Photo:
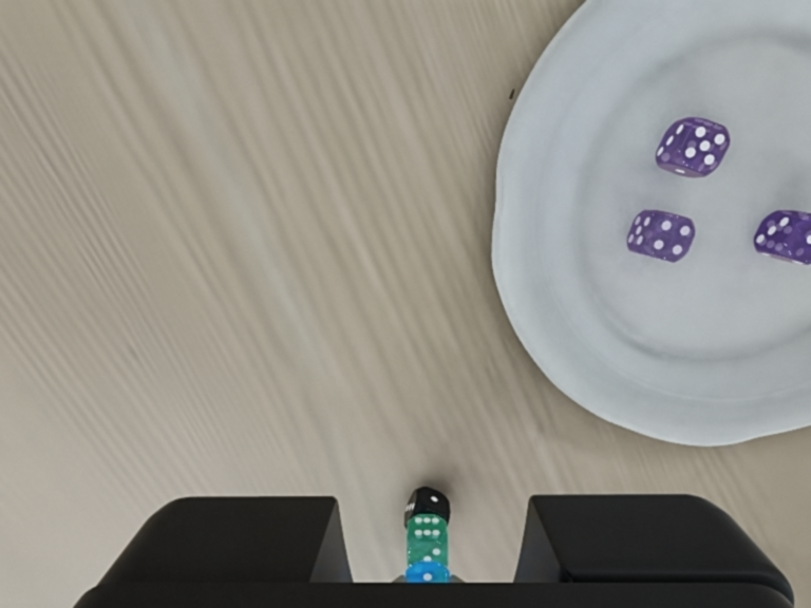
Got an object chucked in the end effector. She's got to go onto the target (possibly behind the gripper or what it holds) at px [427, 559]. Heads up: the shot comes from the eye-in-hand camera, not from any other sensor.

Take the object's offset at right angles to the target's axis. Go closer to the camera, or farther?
Closer.
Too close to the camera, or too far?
Too far.
